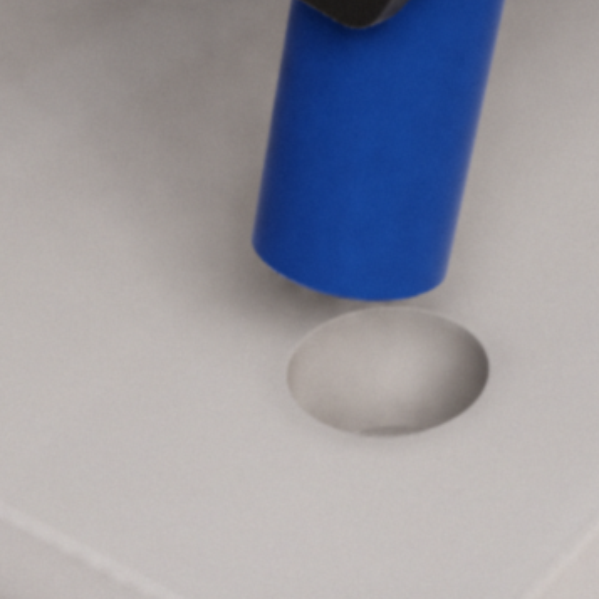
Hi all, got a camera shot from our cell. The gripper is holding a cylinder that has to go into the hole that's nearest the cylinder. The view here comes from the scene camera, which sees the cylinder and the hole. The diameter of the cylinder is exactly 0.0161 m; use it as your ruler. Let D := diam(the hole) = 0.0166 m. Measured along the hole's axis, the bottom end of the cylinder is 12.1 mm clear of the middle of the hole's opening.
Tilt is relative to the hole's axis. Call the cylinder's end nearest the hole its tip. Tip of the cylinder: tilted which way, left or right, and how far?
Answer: 13° to the left

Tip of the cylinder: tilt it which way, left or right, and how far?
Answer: 13° to the right

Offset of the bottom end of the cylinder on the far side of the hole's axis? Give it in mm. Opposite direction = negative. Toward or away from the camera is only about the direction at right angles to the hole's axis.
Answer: -0.2

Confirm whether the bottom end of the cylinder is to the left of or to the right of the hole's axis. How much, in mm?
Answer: left, 2.5 mm

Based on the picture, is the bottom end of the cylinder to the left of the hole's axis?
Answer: yes

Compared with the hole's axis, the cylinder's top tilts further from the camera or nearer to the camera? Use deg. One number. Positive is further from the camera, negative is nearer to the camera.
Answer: 10

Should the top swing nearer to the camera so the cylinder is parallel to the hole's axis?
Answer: yes

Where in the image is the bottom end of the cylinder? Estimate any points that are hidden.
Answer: x=348, y=256

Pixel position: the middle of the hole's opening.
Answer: x=386, y=368

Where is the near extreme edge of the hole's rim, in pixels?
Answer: x=392, y=433

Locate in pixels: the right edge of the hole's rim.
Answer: x=487, y=361

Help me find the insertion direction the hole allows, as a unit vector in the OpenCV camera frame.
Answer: [0.12, 0.80, 0.58]

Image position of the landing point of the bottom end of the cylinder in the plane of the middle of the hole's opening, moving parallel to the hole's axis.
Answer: x=357, y=371
